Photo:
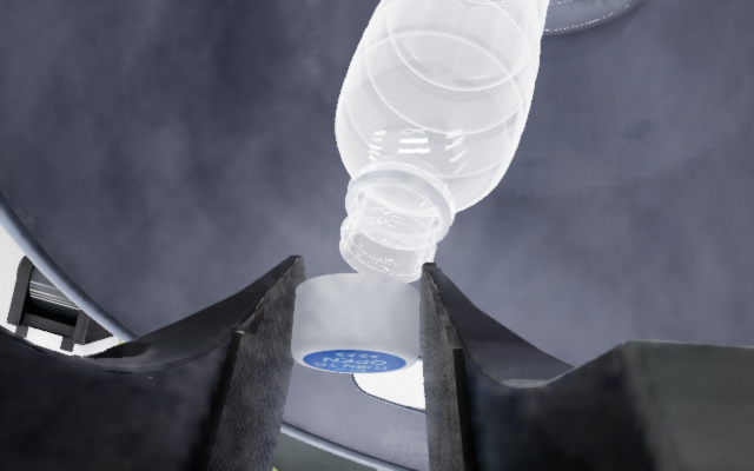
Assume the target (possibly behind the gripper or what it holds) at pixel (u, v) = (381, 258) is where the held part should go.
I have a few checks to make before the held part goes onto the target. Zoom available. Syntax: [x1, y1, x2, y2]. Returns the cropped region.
[230, 110, 490, 370]
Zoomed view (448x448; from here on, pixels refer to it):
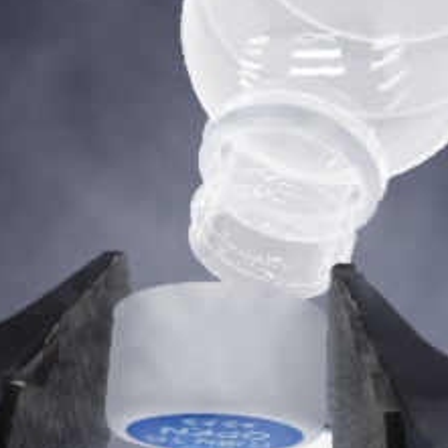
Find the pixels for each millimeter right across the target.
6.3
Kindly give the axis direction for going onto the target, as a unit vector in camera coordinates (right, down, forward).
[0.27, -0.77, 0.58]
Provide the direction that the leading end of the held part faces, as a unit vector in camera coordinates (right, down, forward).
[0.03, -0.90, 0.44]
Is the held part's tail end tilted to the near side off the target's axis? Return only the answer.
No
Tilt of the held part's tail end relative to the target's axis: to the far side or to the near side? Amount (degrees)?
9 deg to the far side
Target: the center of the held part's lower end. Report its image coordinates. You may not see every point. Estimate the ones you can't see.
(220, 321)
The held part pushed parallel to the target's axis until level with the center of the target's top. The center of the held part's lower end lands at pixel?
(250, 234)
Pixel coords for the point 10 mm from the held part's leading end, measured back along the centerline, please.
(217, 388)
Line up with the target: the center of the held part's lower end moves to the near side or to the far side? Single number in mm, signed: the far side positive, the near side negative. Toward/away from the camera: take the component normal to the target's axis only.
5
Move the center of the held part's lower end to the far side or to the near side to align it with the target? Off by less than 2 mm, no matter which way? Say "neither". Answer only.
Far side
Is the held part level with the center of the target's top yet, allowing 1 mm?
No
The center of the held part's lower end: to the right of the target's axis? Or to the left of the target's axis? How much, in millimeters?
3 mm left
